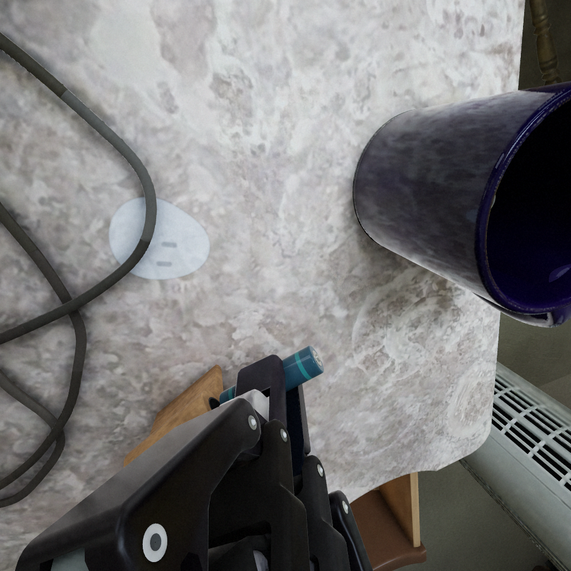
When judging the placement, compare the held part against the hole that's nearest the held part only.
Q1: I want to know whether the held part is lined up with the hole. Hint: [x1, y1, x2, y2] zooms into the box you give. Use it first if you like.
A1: [180, 330, 320, 470]
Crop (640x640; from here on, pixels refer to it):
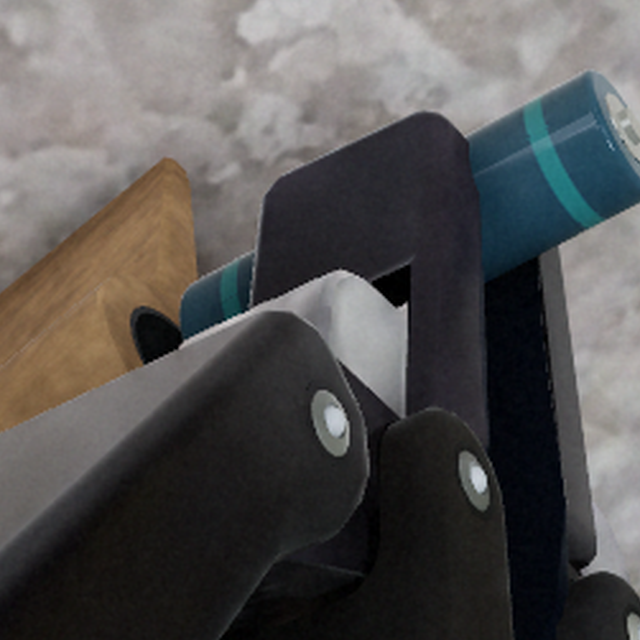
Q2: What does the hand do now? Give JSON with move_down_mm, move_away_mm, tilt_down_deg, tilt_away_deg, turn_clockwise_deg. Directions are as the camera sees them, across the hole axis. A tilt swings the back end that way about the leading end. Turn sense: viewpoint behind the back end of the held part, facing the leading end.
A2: {"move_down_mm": -0.4, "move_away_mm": 2.8, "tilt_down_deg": -11, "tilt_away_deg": 10, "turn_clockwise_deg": 0}
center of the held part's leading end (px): (214, 347)
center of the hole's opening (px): (181, 369)
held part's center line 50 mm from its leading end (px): (631, 125)
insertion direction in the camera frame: [-0.77, 0.64, 0.00]
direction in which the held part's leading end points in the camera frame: [-0.84, 0.50, 0.20]
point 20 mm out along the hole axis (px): (328, 248)
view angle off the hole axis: 70 deg
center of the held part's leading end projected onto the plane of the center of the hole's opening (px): (176, 378)
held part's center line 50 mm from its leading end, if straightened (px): (586, 38)
